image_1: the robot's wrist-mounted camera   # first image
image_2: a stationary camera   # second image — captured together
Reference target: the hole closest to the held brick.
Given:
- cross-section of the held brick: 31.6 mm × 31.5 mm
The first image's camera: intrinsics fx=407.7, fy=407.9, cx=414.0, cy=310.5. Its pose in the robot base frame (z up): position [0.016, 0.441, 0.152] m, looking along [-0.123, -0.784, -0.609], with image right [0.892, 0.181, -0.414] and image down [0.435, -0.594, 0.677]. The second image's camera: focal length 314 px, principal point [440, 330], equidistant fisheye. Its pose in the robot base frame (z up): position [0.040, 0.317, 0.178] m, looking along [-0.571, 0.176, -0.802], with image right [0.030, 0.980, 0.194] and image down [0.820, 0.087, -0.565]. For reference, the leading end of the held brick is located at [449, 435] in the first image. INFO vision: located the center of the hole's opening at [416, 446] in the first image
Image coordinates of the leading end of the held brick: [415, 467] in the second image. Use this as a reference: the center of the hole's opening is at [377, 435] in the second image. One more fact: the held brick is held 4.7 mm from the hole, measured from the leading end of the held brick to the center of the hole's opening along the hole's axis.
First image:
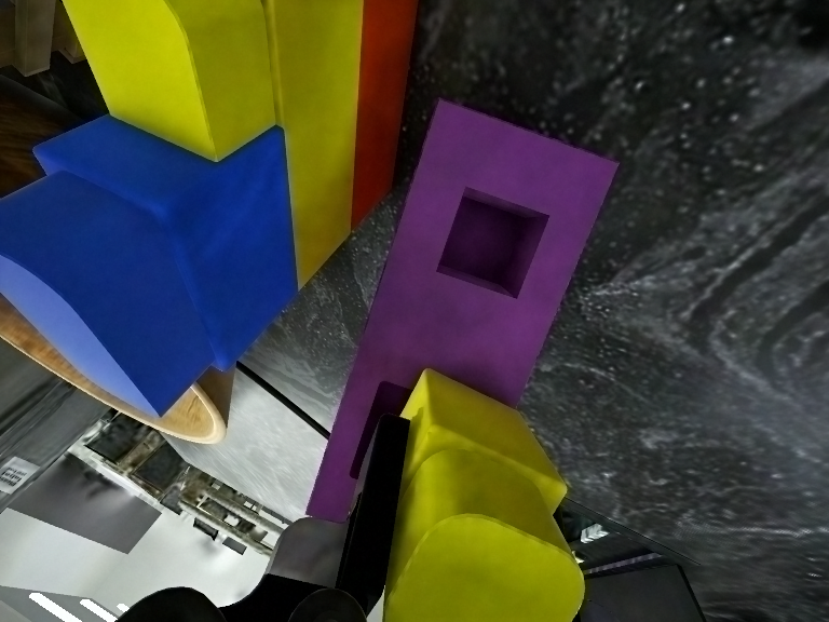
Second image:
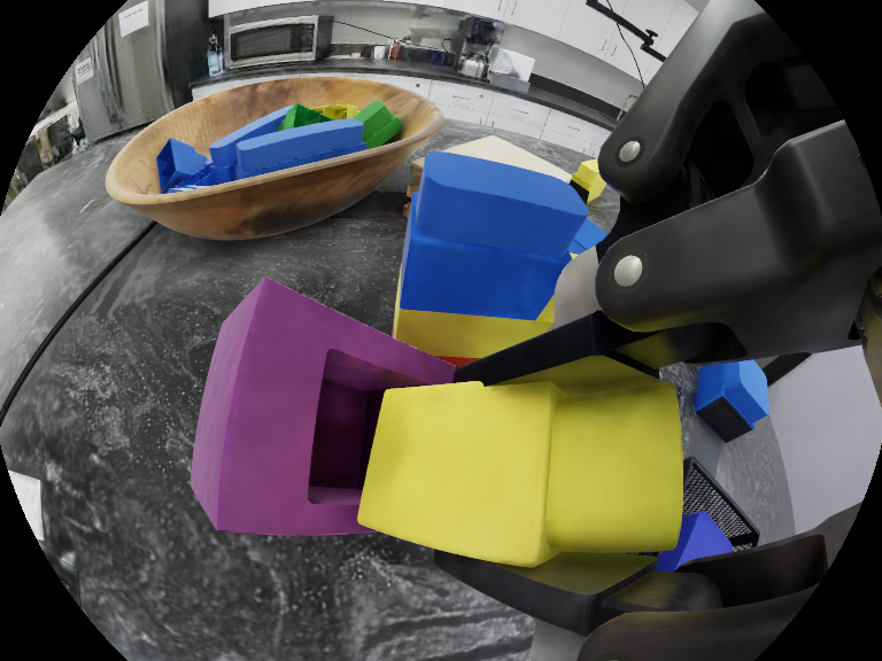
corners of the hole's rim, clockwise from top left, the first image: [380, 379], [488, 414], [450, 509], [347, 476]
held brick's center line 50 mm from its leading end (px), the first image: [475, 567]
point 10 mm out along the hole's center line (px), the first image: [415, 464]
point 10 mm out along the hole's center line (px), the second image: [406, 436]
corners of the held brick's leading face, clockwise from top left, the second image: [384, 387], [458, 424], [441, 528], [355, 524]
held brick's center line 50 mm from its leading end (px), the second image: [632, 472]
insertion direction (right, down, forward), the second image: [-0.78, 0.22, 0.59]
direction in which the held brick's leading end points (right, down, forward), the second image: [-0.81, 0.18, 0.56]
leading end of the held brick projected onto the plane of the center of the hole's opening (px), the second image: [402, 466]
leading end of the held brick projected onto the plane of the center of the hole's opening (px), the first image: [448, 427]
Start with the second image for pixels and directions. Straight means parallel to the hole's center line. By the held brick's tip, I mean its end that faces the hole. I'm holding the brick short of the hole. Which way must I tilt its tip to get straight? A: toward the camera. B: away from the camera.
B
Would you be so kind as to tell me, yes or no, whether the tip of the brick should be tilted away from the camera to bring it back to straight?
Yes
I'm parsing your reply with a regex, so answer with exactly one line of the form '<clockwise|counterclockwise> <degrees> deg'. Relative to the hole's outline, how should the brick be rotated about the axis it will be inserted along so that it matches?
counterclockwise 8 deg
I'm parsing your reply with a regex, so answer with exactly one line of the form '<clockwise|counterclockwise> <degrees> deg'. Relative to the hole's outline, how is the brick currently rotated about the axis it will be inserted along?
clockwise 8 deg
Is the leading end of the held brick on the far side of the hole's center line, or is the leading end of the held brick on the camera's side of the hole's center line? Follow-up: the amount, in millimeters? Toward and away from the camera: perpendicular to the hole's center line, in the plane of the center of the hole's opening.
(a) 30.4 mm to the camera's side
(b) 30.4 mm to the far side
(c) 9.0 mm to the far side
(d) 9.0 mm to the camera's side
c
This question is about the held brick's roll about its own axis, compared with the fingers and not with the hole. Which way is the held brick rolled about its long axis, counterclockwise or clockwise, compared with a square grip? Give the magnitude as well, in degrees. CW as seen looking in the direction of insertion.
clockwise, 6 deg
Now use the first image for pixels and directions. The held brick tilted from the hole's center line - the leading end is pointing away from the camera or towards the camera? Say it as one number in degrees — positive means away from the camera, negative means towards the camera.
2
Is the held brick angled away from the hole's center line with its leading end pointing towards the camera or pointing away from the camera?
away
